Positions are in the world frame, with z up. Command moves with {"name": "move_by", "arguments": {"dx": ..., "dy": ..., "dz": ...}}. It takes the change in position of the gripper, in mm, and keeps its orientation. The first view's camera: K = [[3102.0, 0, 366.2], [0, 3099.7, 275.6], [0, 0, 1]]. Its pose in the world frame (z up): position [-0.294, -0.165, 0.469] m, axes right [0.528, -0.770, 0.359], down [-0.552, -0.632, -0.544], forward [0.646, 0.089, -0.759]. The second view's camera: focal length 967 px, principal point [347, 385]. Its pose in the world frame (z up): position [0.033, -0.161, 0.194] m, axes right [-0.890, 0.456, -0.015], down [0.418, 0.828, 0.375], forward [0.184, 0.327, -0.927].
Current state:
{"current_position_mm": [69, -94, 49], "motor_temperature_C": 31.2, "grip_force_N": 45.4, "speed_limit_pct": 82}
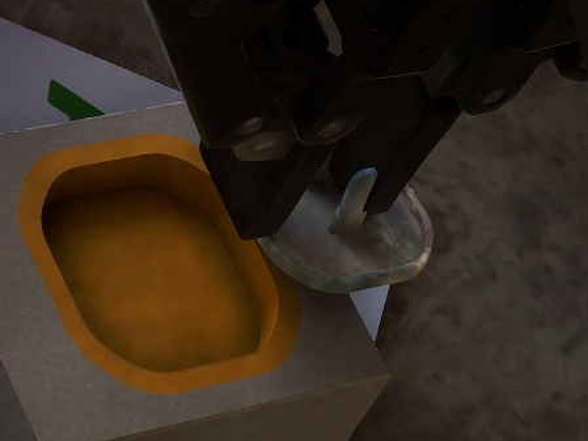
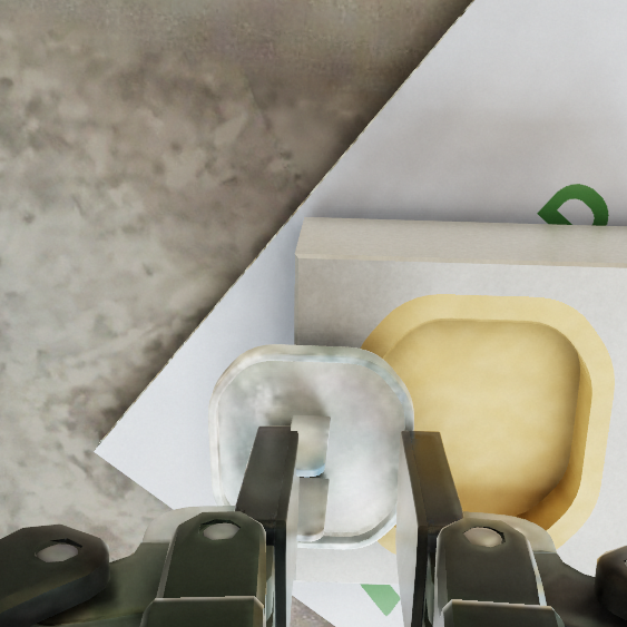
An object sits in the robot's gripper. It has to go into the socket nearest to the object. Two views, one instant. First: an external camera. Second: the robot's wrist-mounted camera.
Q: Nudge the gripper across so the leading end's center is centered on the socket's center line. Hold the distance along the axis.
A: {"name": "move_by", "arguments": {"dx": -25, "dy": 16, "dz": 0}}
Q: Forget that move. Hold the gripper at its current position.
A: {"name": "move_by", "arguments": {"dx": 0, "dy": 0, "dz": 0}}
